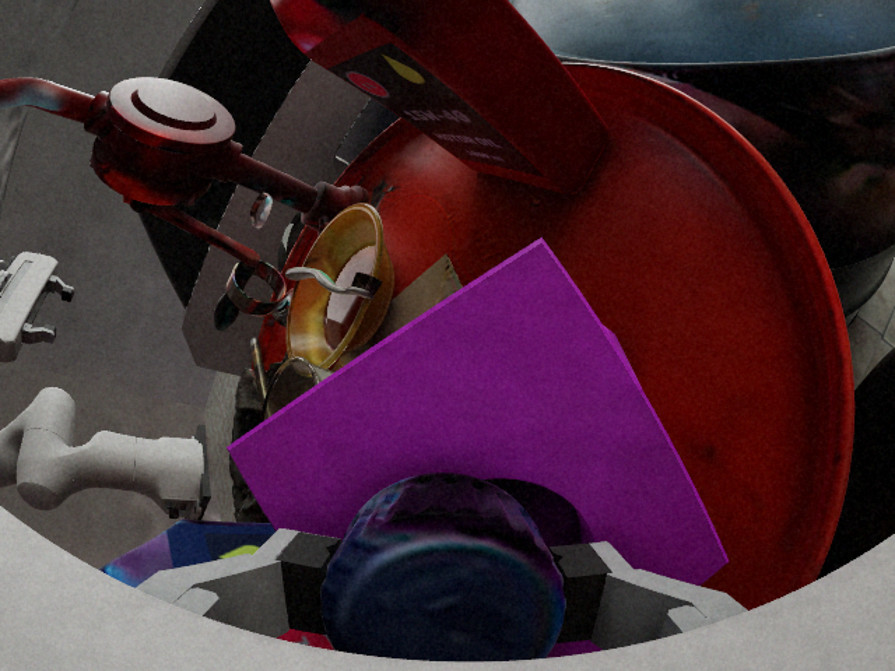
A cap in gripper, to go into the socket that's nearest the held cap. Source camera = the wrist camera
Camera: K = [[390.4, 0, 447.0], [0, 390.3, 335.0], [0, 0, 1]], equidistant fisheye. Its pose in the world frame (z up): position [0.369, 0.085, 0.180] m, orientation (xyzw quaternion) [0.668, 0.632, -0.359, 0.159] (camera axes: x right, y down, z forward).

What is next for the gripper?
Swing the cap's tail end 5° to the left and 4° away from the viewer, pivoting on its leading end. Shift the cap 12.9 mm to the right and 3.0 mm away from the viewer. Then slide it straight in.
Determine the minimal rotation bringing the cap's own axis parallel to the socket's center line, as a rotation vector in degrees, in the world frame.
[5, 3, -3]
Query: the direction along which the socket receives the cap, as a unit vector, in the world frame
[-0.19, -0.62, -0.76]
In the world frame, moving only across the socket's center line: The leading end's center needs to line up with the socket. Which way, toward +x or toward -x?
+x
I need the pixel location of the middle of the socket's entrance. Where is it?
(495,573)
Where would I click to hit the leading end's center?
(442,567)
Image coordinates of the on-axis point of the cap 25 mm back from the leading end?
(443,621)
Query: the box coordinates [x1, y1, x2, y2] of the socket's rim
[394, 478, 596, 647]
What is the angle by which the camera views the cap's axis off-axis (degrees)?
25°
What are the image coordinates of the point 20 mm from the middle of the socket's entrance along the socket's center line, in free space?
(499,617)
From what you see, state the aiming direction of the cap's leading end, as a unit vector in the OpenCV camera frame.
[-0.01, 0.16, 0.99]
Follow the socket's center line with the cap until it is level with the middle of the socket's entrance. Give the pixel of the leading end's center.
(443,561)
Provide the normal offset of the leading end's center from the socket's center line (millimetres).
13.3 mm
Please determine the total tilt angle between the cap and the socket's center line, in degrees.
6°
